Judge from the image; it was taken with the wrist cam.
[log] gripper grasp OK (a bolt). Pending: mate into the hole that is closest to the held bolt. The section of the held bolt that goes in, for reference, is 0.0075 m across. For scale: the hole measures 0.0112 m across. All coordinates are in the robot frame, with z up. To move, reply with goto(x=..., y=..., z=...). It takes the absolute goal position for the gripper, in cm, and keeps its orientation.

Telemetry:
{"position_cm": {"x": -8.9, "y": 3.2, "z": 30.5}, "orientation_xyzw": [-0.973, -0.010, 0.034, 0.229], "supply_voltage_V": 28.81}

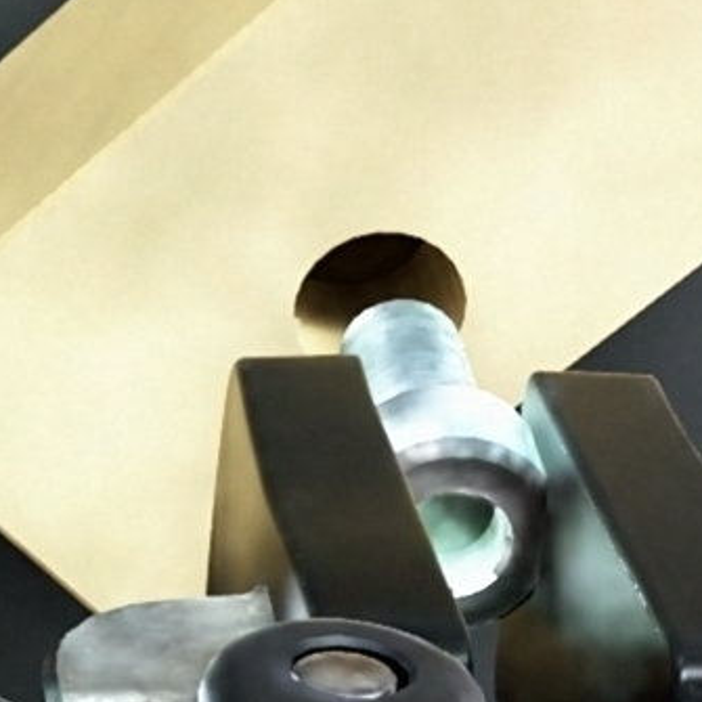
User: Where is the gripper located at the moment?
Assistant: {"x": -8.9, "y": 3.2, "z": 30.5}

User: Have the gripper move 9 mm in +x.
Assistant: goto(x=-8.0, y=3.2, z=30.5)
